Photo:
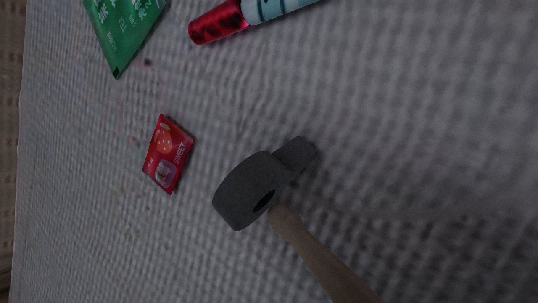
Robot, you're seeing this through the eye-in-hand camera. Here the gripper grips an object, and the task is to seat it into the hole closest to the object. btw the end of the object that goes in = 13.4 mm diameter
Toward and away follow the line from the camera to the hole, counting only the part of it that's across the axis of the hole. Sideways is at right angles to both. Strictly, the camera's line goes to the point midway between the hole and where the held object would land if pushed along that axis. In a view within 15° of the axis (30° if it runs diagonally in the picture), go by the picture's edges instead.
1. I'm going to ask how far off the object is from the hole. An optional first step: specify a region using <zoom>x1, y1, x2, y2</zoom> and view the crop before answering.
<zoom>220, 160, 350, 290</zoom>
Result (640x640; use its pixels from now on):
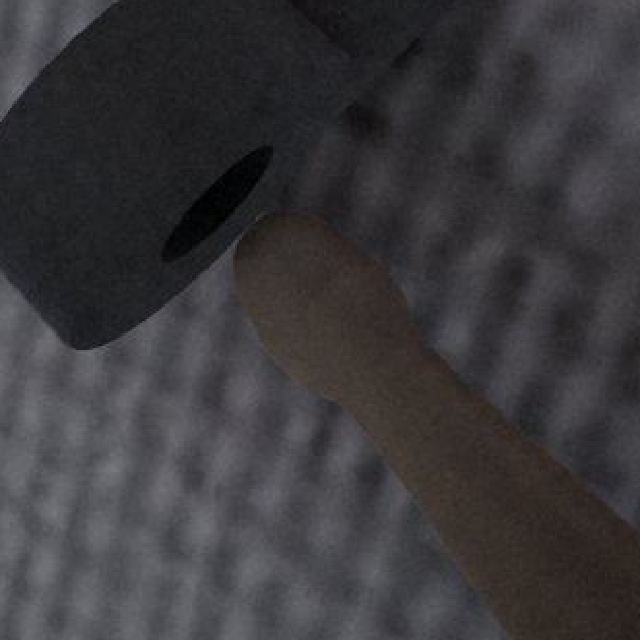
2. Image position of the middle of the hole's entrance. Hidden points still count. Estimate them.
[218, 204]
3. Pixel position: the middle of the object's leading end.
[253, 226]
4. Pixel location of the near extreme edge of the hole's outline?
[204, 191]
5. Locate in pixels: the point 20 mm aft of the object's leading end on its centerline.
[397, 388]
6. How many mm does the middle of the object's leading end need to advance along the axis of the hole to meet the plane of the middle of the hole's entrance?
4.1 mm
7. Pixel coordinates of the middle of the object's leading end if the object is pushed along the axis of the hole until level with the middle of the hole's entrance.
[224, 198]
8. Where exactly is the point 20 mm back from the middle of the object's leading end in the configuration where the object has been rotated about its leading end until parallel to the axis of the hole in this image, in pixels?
[407, 379]
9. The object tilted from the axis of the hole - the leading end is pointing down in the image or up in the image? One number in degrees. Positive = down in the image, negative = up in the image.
-3.3
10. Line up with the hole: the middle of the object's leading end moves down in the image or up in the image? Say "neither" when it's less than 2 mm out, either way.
neither
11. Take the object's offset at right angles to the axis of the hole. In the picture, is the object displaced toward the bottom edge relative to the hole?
No
